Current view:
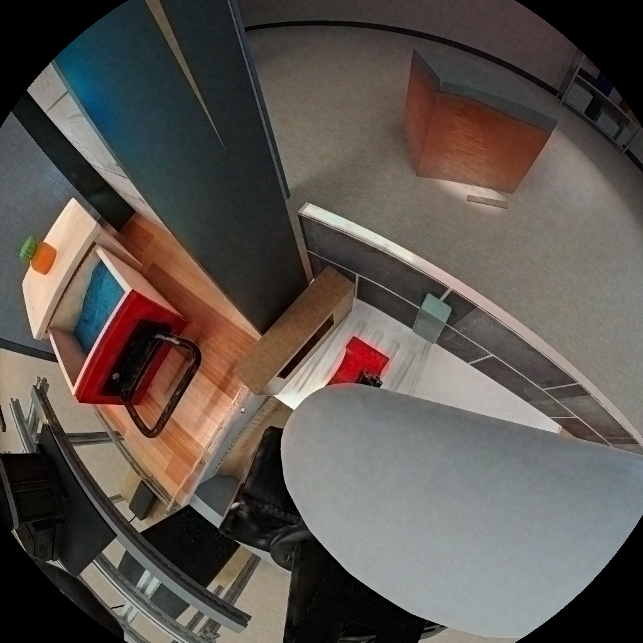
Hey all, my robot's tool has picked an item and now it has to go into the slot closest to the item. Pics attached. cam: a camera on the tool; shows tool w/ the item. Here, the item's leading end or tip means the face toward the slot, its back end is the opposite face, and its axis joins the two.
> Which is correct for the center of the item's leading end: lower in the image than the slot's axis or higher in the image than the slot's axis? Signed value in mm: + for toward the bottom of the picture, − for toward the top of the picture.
3.3

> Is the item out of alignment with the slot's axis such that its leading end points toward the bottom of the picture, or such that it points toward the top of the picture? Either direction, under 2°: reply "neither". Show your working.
Leading end at x=331, y=374
10 mm back along its center line: x=342, y=382
If it were straight, that would be at x=342, y=383
The difference has a component of 1.1 px toward the top of the picture
At about 1.39 px/mm, that's 1.1 / 1.39 = 0.8 mm
Its back end leans asin(0.8 / 10) = 5° that way, so its leading end points toward the bottom of the picture
=> Down

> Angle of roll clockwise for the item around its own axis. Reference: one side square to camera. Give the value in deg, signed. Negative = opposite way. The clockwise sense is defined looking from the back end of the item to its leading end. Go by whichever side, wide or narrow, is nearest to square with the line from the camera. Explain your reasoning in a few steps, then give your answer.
Across its leading end, its midline runs from x=306, y=408 to x=356, y=341
Square to the camera, that would run from x=306, y=408 to x=355, y=341
So it's rolled about 2° clockwise
=> 2

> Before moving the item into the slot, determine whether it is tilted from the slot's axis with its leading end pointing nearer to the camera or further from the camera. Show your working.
If it were straight, the item would be seen about 85° from end-on
It's seen about 74° from end-on
Its back end leans 85 - 74 = 11° nearer to the camera, so its leading end points further from the camera
=> Further
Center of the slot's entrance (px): x=307, y=348
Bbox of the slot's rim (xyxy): [276, 313, 334, 379]
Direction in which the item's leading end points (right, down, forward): [-0.76, -0.49, 0.42]
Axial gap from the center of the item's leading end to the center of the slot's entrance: 28.0 mm
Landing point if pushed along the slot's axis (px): x=303, y=350
